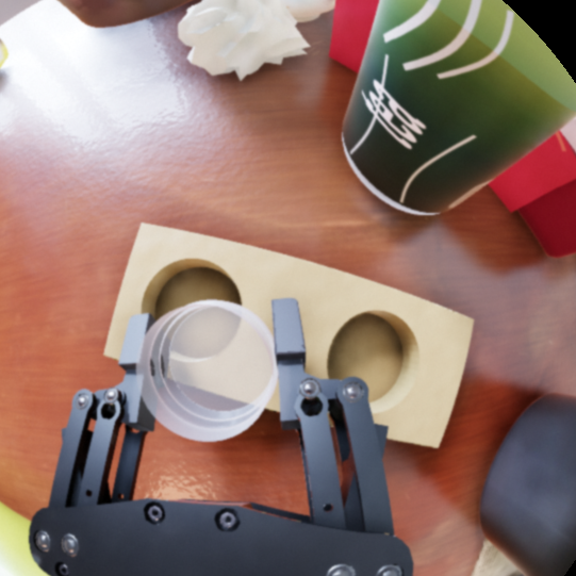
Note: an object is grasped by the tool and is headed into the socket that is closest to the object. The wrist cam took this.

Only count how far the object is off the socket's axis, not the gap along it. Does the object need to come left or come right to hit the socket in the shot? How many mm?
Left, 12.9 mm

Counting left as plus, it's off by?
-12.9 mm

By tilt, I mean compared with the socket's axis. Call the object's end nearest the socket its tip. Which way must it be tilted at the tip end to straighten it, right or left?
left

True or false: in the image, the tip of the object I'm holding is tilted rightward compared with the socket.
True

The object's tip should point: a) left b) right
a

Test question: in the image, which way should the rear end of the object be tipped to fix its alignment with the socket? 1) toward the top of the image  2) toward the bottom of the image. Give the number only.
1

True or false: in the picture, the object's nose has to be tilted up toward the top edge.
False

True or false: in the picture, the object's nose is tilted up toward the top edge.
True

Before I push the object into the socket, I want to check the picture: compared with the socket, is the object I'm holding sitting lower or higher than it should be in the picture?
lower

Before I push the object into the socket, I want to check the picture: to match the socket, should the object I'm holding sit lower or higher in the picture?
higher

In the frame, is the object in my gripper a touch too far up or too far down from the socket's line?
down
